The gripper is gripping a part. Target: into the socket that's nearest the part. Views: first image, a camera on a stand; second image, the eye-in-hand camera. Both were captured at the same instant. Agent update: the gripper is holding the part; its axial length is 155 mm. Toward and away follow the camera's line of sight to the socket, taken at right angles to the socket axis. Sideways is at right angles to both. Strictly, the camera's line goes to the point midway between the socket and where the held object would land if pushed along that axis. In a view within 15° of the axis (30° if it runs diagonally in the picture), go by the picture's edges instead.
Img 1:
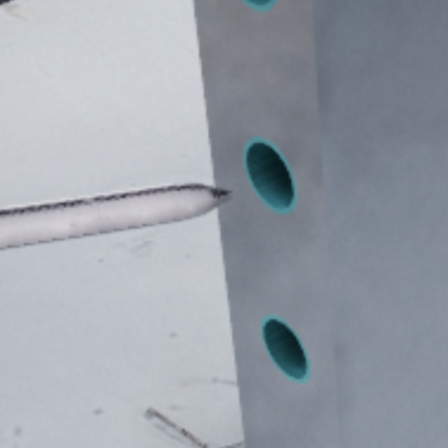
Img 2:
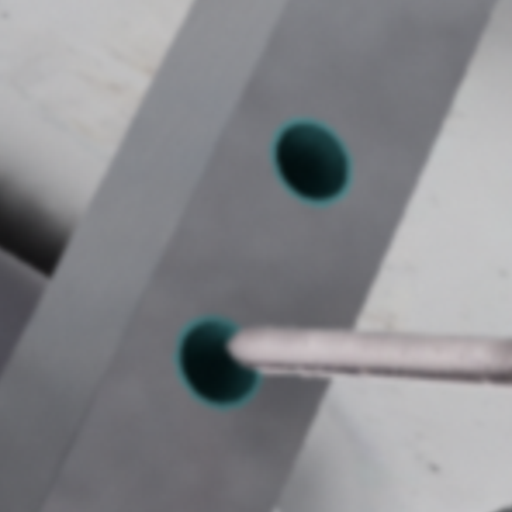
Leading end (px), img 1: [230, 195]
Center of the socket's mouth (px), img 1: [269, 176]
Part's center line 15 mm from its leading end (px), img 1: [106, 212]
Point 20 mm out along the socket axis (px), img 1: [124, 241]
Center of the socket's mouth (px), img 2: [218, 362]
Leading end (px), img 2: [229, 347]
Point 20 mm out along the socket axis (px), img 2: [312, 318]
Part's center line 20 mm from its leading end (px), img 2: [327, 354]
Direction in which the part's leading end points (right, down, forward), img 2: [-0.50, 0.02, 0.86]
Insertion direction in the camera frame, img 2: [-0.50, 0.26, 0.83]
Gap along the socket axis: 7.1 mm
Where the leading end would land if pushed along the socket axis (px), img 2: [198, 362]
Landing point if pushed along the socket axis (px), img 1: [279, 173]
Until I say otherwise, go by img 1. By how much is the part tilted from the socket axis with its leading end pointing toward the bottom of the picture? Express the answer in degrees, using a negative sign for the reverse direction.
14
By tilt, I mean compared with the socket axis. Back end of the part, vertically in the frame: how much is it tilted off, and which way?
14°, up
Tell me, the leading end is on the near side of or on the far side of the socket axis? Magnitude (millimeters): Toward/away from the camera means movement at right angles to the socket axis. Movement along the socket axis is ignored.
2.3 mm to the near side
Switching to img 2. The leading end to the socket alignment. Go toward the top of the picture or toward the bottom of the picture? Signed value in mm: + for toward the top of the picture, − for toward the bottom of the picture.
-0.9
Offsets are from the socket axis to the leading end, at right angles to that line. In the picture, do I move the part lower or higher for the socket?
Move it lower in the picture.
